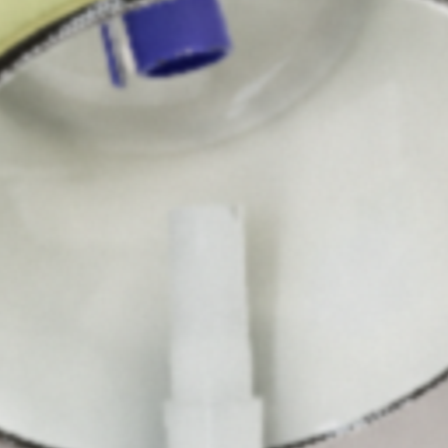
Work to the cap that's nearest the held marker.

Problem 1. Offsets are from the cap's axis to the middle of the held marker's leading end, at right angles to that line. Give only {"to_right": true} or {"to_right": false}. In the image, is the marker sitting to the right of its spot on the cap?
{"to_right": false}
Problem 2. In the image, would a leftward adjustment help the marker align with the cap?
No
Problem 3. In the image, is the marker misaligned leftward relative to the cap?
Yes
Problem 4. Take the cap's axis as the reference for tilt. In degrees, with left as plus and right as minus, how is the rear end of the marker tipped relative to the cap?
+12°
